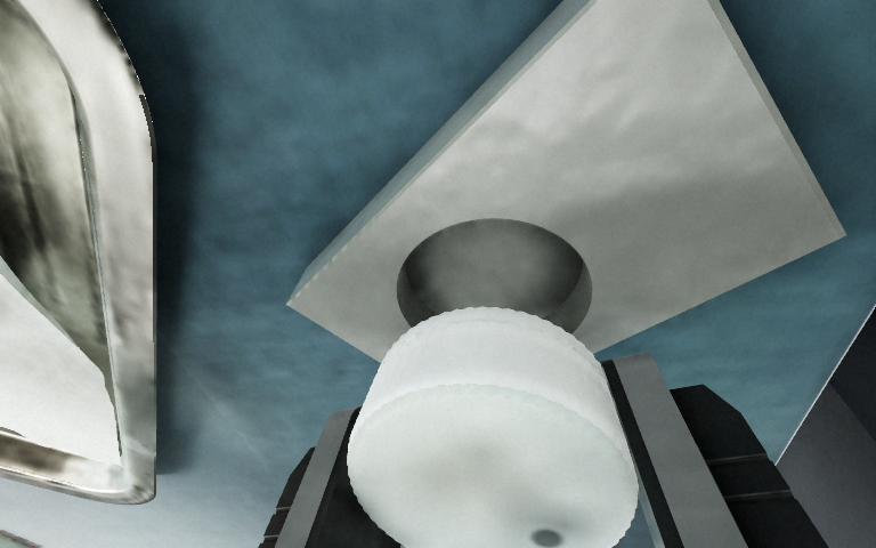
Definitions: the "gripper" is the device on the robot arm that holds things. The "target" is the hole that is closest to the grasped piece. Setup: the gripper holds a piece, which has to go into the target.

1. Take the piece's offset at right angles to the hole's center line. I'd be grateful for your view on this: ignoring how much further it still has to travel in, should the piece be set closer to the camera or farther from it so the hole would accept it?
closer
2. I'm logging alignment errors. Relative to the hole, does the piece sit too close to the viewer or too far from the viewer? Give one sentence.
It sits too far from the viewer.
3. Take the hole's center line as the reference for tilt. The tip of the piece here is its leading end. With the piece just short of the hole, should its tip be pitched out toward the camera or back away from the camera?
Out toward the camera
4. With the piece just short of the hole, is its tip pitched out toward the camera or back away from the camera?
Back away from the camera
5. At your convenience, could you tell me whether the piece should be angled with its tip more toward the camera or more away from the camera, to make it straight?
Toward
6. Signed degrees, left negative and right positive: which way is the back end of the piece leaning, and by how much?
-3°
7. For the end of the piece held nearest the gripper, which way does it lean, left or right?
left
